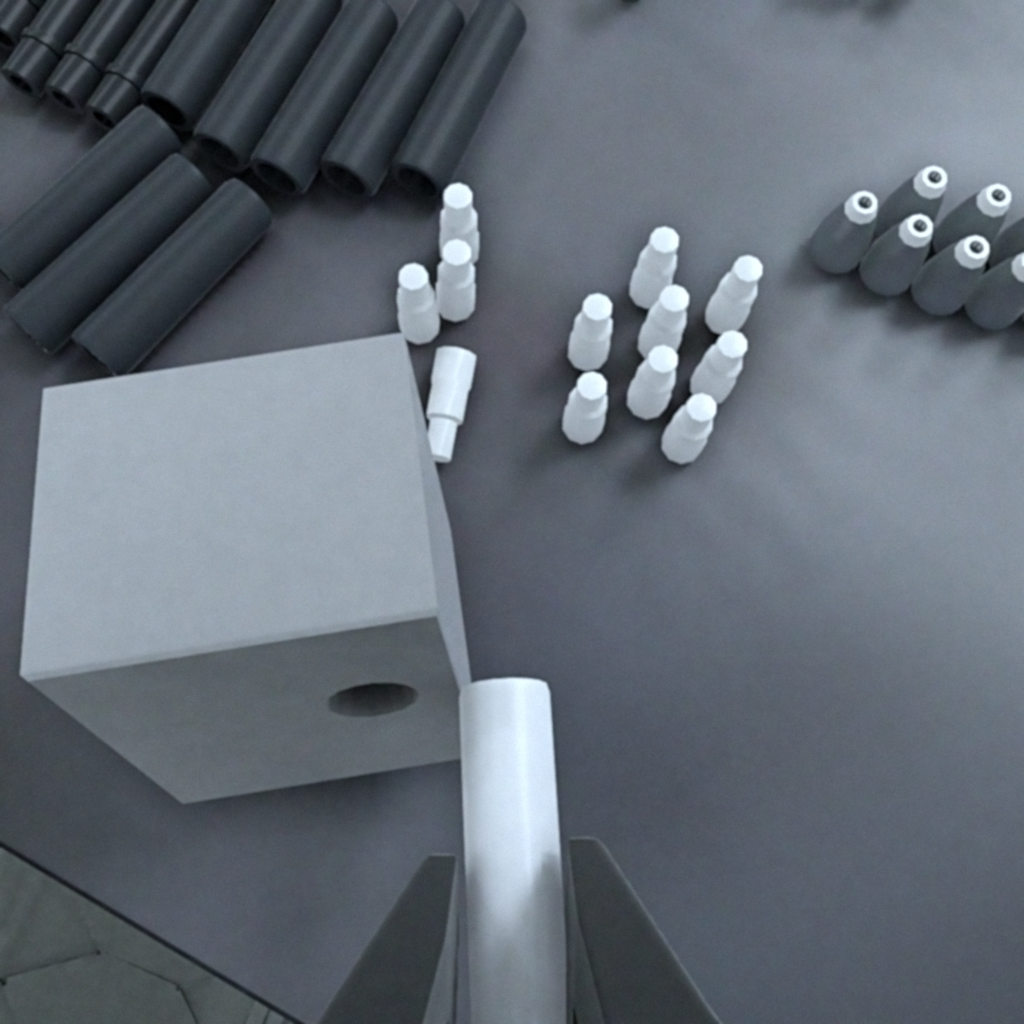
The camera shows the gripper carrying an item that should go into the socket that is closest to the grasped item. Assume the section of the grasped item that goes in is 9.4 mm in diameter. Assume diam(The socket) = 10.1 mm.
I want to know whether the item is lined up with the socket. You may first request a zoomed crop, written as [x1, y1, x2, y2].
[150, 414, 760, 1024]
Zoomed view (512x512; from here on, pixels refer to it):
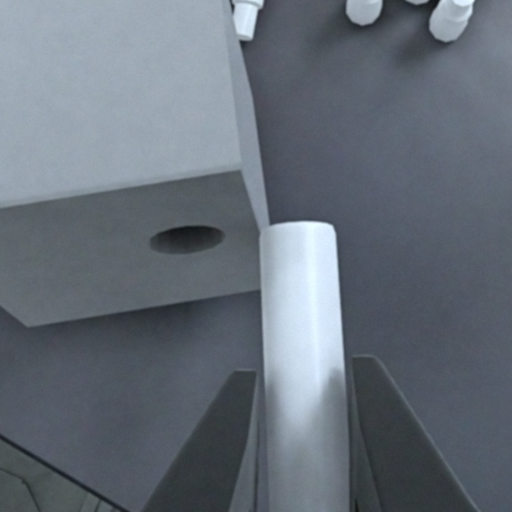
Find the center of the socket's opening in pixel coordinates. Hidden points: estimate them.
(186, 240)
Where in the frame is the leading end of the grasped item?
(297, 229)
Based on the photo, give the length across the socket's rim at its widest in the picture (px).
78
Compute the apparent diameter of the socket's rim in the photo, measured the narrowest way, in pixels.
27
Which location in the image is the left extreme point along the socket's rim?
(147, 245)
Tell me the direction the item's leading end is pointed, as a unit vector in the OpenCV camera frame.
[-0.05, -0.94, 0.35]
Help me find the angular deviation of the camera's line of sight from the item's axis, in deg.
79
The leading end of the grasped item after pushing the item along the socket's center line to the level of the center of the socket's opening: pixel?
(294, 209)
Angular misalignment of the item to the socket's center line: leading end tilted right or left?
right
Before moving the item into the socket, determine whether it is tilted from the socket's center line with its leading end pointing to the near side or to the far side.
near side
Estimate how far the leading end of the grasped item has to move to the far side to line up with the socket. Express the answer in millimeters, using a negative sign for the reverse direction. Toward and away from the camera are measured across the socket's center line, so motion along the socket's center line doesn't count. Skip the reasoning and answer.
6
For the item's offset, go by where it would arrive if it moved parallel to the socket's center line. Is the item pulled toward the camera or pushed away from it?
pulled
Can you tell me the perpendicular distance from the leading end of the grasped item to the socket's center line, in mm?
15
